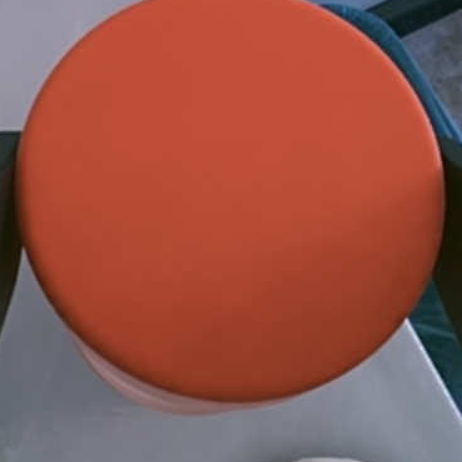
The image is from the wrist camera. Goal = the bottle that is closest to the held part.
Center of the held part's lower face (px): (221, 203)
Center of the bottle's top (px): (196, 272)
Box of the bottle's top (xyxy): [62, 142, 324, 416]
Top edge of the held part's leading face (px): (217, 36)
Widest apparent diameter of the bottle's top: 274 px
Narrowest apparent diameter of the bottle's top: 259 px
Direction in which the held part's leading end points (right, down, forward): [-0.04, 0.44, 0.90]
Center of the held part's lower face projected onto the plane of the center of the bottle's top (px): (197, 220)
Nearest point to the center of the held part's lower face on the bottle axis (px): (220, 270)

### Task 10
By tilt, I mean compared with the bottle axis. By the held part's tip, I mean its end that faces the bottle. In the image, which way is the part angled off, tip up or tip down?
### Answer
Tip down

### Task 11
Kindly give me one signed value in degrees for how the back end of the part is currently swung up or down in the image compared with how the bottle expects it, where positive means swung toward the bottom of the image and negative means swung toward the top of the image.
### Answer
-10°

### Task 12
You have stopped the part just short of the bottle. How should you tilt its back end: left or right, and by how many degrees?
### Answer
Right, 4°

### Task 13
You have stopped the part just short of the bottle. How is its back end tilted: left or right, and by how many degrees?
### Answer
Left, 4°

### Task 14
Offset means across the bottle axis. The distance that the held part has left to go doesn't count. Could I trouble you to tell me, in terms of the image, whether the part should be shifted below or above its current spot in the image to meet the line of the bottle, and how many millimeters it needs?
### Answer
Below, 10 mm

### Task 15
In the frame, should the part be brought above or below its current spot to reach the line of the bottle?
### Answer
Below
